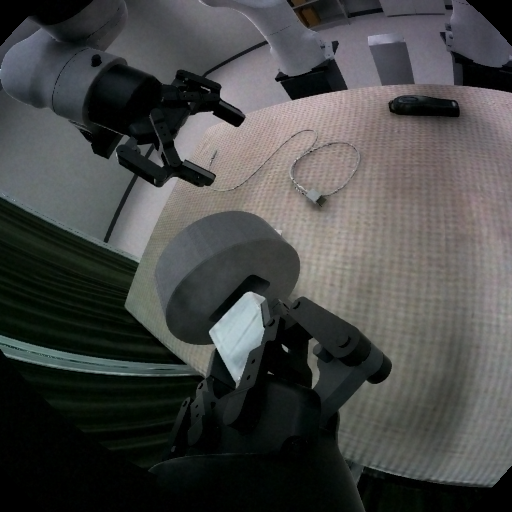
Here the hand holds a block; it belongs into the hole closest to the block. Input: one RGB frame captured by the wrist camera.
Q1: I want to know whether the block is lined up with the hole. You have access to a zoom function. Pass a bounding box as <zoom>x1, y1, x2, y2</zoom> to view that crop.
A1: <zoom>170, 240, 310, 380</zoom>
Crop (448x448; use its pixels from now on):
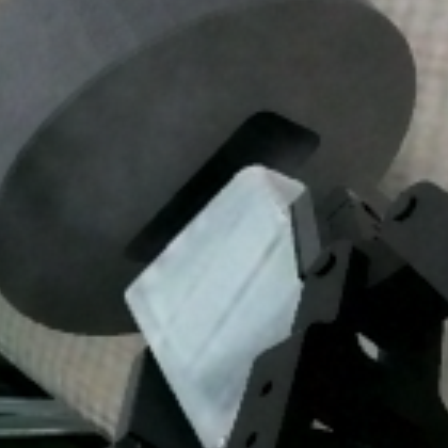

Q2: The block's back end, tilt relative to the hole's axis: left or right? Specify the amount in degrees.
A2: Right, 0.6°

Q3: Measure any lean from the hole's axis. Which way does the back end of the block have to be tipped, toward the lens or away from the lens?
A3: Away from the lens

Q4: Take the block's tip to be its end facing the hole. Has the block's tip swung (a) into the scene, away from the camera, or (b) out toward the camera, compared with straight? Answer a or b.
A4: a

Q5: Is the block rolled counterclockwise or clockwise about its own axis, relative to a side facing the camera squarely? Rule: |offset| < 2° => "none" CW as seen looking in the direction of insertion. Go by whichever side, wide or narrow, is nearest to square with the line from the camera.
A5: Counterclockwise

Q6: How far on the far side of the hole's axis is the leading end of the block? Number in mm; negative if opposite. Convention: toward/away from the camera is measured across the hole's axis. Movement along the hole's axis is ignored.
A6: 0
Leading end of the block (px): (212, 240)
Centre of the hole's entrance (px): (223, 198)
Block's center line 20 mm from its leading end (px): (249, 299)
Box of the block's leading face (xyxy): [115, 157, 308, 307]
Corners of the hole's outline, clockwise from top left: (259, 104), (327, 138), (193, 272), (115, 257)
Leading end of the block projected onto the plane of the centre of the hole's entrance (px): (197, 214)
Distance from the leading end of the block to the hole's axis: 8 mm
